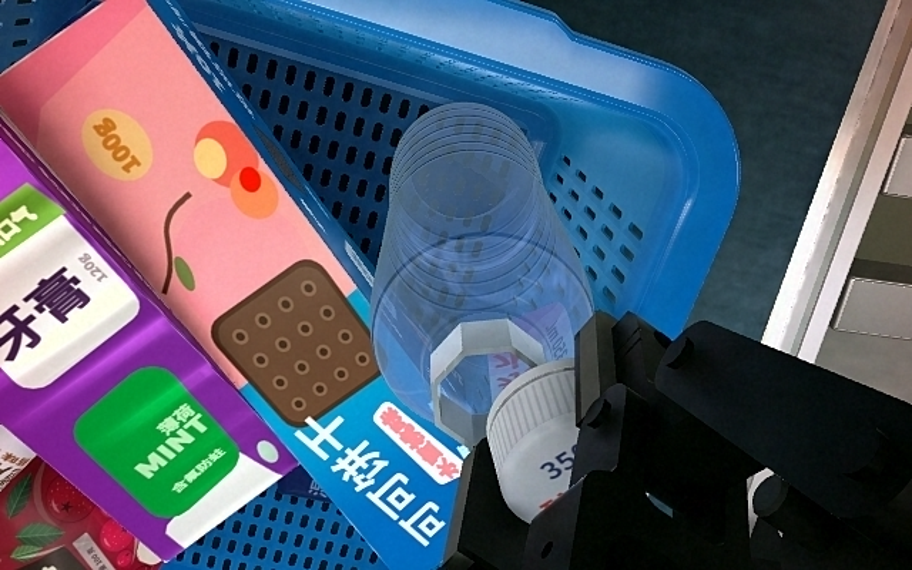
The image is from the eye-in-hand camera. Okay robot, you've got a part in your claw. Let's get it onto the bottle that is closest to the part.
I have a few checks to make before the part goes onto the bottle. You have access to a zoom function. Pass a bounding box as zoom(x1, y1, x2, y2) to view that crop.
zoom(390, 190, 770, 570)
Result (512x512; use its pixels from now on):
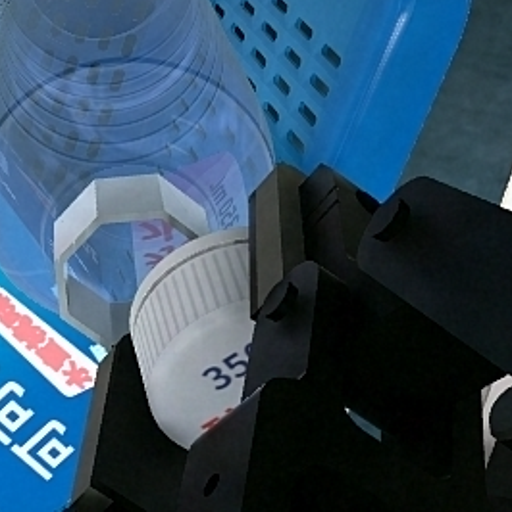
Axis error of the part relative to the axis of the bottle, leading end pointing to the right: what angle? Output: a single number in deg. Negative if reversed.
-3.9
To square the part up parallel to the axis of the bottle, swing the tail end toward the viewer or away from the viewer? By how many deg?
Toward, 11.3°
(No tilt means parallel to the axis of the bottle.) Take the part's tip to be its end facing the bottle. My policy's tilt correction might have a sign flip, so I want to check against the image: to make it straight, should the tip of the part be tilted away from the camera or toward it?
The tip should be tilted away from the camera.
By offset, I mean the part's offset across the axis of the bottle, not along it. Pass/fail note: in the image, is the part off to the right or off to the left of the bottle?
Off to the right
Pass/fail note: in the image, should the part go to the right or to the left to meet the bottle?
To the left
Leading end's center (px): [234, 308]
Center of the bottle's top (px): [136, 283]
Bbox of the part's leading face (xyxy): [129, 225, 338, 384]
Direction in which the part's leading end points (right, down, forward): [-0.13, -0.55, 0.82]
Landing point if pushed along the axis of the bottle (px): [227, 281]
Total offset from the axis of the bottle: 14.6 mm
